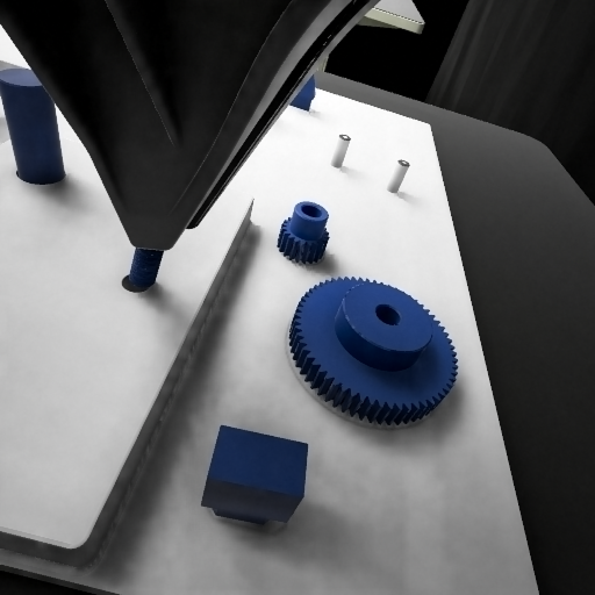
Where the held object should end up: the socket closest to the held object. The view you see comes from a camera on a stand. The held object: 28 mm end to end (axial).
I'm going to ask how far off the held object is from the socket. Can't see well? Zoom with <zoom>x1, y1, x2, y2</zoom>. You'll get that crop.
<zoom>120, 210, 240, 330</zoom>
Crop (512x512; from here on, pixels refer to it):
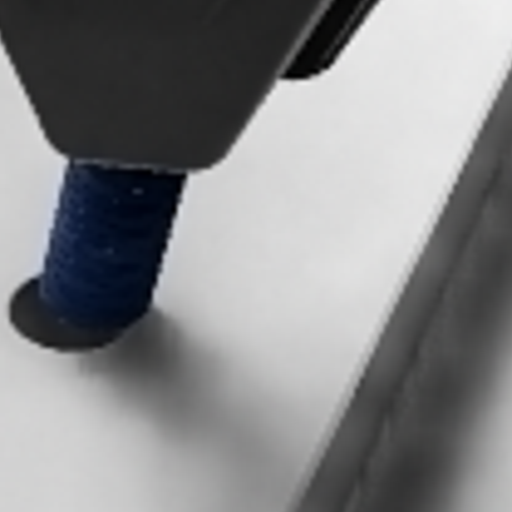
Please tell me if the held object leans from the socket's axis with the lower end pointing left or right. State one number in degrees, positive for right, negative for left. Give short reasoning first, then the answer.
Lower end at (95, 293)
10 mm back along its center line: (118, 204)
If it were straight, that would be at (94, 191)
The difference has a component of 24.2 px right
At about 14.53 px/mm, that's 24.2 / 14.53 = 1.7 mm
Its rear end leans asin(1.7 / 10) = 10° that way, so its lower end points left
Answer: -10
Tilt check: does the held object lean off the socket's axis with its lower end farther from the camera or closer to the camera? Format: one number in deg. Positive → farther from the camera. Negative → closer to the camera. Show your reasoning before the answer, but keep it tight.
Lower end at (95, 293)
10 mm back along its center line: (118, 204)
If it were straight, that would be at (94, 191)
The difference has a component of 9.8 px closer to the camera
At about 8.9 px/mm, that's 9.8 / 8.9 = 1.1 mm
Its rear end leans asin(1.1 / 10) = 6° that way, so its lower end points farther from the camera
Answer: 6
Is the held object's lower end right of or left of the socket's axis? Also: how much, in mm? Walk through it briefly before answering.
Lower end at (95, 293), socket at (72, 308)
Gap along the axis ≈ 1.9 mm
Pushed straight in, it lands at (95, 310)
Its miss has a component of 22.8 px right
Scale that way ≈ 13.77 px/mm
Offset = 22.8 / 13.77 = 1.7 mm
Answer: Right, 1.7 mm
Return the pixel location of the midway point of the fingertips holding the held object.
(207, 108)
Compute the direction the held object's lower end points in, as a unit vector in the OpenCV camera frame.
[-0.42, 0.62, 0.67]
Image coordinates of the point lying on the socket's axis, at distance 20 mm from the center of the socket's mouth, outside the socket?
(67, 98)
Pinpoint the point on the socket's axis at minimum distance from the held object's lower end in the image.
(72, 290)
